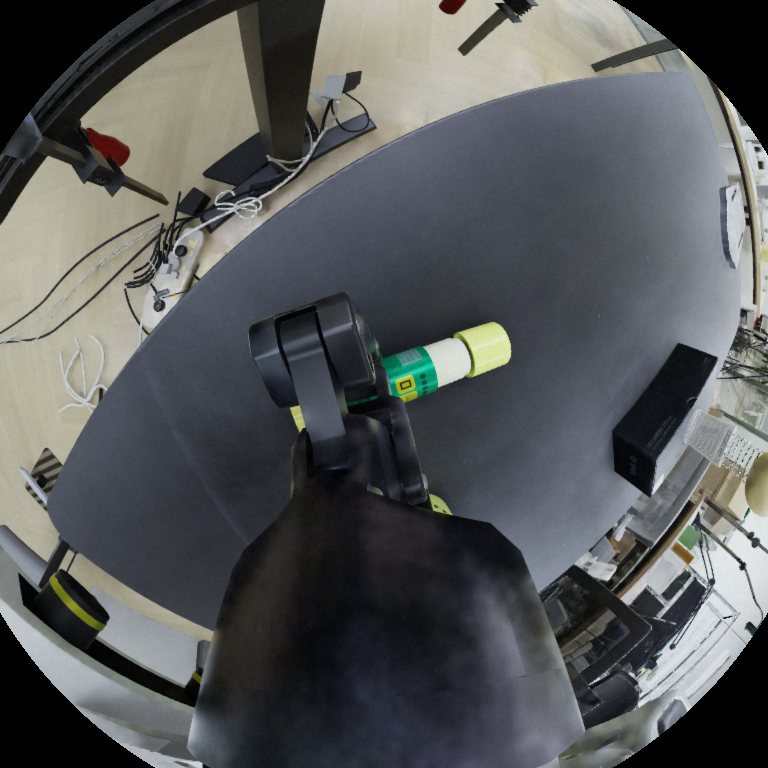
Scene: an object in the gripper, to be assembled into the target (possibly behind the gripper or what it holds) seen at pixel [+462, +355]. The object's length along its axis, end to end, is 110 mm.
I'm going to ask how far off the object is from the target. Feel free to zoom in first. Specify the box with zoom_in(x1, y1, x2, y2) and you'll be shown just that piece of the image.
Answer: zoom_in(400, 310, 530, 440)
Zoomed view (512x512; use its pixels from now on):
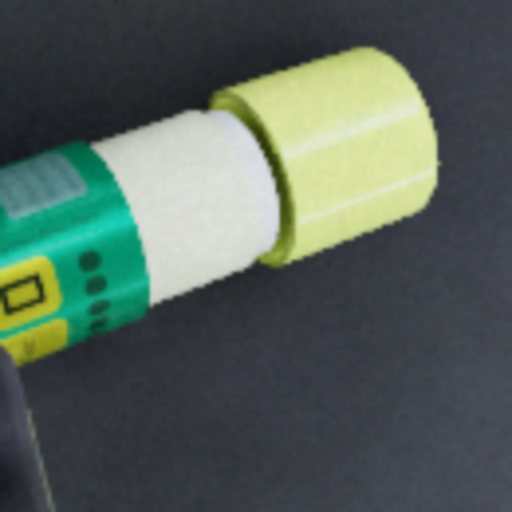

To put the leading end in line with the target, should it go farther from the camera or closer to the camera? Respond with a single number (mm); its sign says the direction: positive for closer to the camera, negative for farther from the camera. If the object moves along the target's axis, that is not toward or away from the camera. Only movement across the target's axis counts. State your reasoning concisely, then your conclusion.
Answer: Leading end at [241, 180], target at [247, 179]
Gap along the axis ≈ 1.8 mm
Pushed straight in, it lands at [250, 177]
Its miss has a component of 3.8 px closer to the camera
Scale that way ≈ 2.44 px/mm
Offset = 3.8 / 2.44 = 1.6 mm
Answer: -1.6

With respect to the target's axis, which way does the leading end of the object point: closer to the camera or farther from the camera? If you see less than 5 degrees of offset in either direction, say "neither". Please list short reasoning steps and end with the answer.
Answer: If it were straight, the object would be seen about 66° from end-on
It's seen about 65° from end-on
Its back end leans 66 - 65 = 1° closer to the camera, so its leading end points farther from the camera
Answer: neither

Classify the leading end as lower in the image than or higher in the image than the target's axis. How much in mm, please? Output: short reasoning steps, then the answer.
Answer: Leading end at [241, 180], target at [247, 179]
Gap along the axis ≈ 1.8 mm
Pushed straight in, it lands at [250, 177]
Its miss has a component of 0.5 px up in the image
Scale that way ≈ 6.06 px/mm
Offset = 0.5 / 6.06 = 0.1 mm
Answer: Higher, 0.1 mm
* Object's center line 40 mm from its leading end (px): [19, 262]
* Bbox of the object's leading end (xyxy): [203, 108, 281, 251]
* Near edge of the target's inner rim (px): [281, 167]
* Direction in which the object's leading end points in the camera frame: [0.93, -0.34, 0.16]
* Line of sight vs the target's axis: 66 degrees
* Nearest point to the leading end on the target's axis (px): [237, 182]
